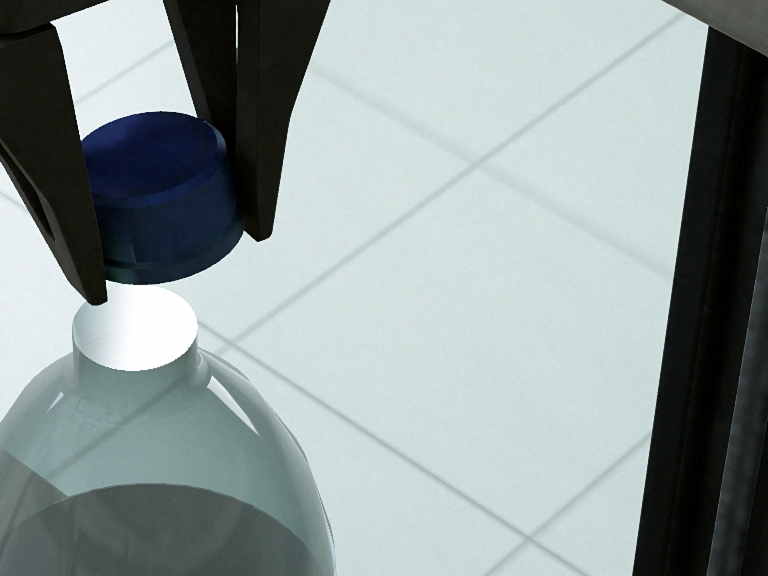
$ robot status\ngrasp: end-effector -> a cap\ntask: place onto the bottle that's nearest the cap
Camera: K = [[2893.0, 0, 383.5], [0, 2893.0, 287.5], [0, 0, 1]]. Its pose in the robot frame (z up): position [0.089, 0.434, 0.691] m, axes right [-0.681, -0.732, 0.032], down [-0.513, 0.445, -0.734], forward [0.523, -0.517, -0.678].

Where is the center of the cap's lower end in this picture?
[160, 232]

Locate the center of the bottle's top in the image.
[134, 326]

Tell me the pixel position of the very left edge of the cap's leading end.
[75, 246]

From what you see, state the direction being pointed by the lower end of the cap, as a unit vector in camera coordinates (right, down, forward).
[0.13, 0.79, 0.60]

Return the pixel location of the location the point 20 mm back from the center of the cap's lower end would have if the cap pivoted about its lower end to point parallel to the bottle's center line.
[158, 158]

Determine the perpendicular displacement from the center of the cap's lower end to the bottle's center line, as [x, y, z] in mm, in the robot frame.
[-4.5, 11.2, 0.0]

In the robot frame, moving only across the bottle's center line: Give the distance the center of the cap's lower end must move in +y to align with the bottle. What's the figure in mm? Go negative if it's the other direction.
11.2

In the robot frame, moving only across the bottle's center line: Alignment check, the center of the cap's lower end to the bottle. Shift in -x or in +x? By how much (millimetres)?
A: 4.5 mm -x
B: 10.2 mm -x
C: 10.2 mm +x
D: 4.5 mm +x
A

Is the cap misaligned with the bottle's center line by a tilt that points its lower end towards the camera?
Yes

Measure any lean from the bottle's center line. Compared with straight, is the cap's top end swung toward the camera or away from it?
The top end is swung away from the camera.

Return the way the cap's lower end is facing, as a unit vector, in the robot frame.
[-0.18, -0.05, -0.98]

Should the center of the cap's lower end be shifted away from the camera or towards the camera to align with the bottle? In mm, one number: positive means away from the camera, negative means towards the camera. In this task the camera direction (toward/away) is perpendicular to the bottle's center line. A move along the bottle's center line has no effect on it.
-10.5

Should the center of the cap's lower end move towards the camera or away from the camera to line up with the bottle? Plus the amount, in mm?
Towards, 10.5 mm

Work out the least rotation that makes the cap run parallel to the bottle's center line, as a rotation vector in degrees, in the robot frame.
[3, -11, 0]

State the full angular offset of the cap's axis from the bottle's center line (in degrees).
11°
